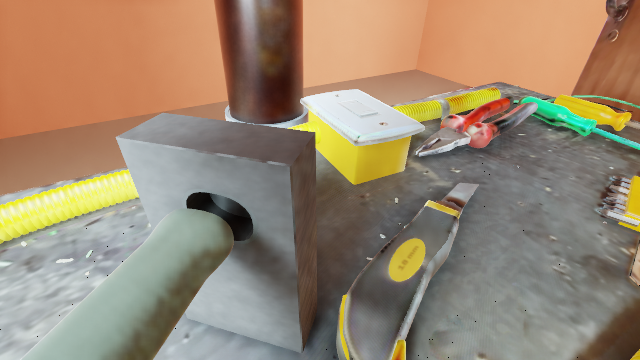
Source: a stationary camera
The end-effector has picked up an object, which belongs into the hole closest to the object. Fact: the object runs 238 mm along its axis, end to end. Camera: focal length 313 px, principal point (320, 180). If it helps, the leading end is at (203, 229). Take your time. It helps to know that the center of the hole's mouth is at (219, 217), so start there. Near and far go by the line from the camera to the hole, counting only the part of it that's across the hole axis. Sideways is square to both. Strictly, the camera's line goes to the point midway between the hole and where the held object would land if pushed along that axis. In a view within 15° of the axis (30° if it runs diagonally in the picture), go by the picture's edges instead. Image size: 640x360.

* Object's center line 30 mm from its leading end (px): (147, 294)
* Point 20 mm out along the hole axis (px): (187, 254)
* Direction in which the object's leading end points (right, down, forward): [0.20, -0.47, 0.86]
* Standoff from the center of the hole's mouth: 8.9 mm
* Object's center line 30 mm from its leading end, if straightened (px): (142, 298)
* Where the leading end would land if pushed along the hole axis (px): (216, 214)

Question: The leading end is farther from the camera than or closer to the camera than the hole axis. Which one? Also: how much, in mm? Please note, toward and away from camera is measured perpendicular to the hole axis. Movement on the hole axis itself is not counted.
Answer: Closer, 0.4 mm

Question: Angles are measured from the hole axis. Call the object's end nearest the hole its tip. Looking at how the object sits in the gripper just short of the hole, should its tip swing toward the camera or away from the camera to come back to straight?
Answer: Its tip should swing 7° toward the camera.

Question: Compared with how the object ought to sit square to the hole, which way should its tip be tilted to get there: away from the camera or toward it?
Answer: Toward it

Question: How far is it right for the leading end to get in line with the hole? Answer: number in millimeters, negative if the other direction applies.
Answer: 1.5

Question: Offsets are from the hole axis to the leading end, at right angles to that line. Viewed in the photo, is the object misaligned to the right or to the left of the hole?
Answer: Left
